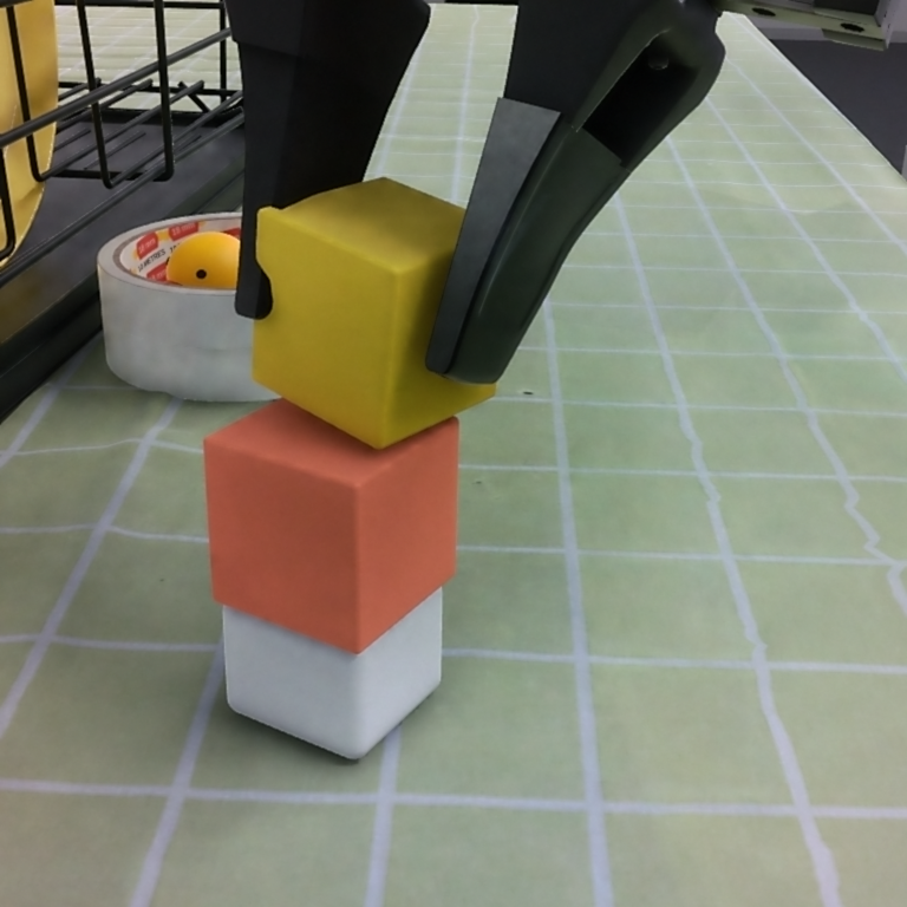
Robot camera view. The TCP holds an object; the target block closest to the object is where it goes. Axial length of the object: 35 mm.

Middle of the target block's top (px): [333, 425]
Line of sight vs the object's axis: 62°
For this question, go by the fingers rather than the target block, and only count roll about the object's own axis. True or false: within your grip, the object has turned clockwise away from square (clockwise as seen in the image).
True
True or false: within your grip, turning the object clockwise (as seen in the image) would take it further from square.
True
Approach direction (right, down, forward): [-0.02, 0.90, 0.43]
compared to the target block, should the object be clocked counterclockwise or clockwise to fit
counterclockwise
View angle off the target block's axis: 66°
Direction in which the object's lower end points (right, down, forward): [-0.11, 0.86, 0.50]
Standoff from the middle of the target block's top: 3.2 mm
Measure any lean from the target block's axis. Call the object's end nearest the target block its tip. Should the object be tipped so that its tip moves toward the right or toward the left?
Its tip should move toward the right.
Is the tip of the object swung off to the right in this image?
No.
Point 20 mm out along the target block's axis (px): [331, 325]
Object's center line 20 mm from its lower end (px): [382, 294]
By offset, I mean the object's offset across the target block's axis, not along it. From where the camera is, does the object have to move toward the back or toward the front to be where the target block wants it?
front
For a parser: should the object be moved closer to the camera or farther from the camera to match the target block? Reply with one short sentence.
It should be moved closer to the camera.
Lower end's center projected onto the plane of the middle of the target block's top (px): [374, 404]
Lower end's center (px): [374, 389]
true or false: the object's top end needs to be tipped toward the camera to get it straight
false
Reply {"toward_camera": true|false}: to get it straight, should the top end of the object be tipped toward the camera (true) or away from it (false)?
{"toward_camera": false}
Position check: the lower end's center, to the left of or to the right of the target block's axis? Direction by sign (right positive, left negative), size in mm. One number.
7.8
